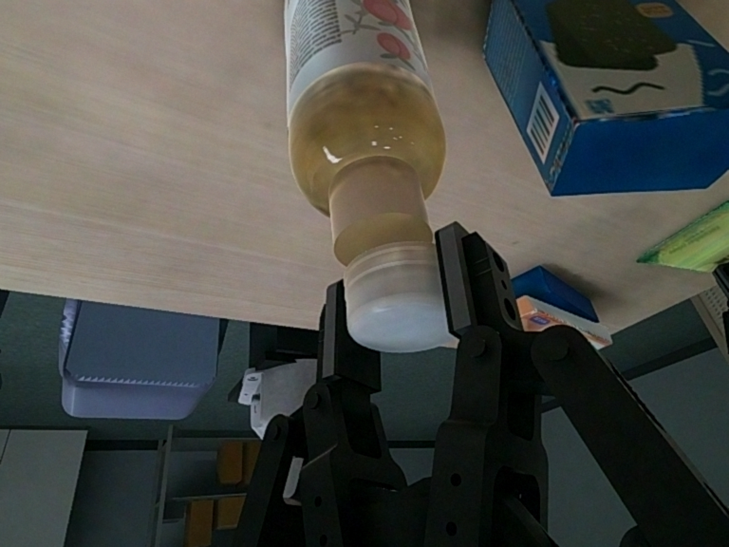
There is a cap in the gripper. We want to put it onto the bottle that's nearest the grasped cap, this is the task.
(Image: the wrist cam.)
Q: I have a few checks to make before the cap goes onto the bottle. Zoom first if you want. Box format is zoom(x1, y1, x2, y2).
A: zoom(240, 140, 500, 400)
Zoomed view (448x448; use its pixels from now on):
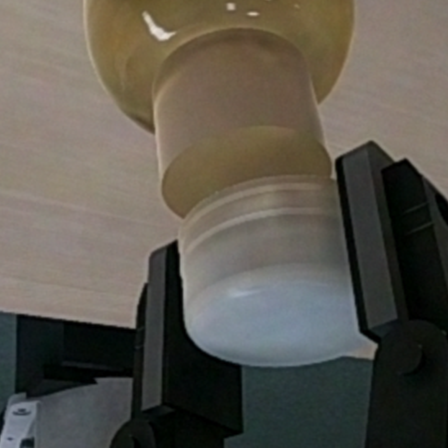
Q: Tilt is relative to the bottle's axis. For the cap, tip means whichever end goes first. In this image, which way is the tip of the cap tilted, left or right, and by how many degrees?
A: Right, 3.9 degrees
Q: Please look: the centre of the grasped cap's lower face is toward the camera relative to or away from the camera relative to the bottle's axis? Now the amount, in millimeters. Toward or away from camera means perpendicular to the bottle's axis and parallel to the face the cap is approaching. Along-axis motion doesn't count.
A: 3.6 mm away
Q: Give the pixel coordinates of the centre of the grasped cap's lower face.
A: [280, 234]
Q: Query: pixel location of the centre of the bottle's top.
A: [246, 182]
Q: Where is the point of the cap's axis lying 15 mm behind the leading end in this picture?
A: [288, 301]
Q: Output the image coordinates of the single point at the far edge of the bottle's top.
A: [256, 227]
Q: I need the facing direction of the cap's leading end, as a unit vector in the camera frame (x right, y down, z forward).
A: [-0.05, -0.85, 0.53]
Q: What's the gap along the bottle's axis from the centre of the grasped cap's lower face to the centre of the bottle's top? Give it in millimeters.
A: 11.5 mm
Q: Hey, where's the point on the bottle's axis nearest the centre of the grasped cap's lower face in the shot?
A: [255, 229]
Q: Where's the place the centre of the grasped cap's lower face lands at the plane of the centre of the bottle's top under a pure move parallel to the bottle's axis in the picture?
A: [271, 187]
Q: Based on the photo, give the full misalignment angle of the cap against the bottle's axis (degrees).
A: 3.9
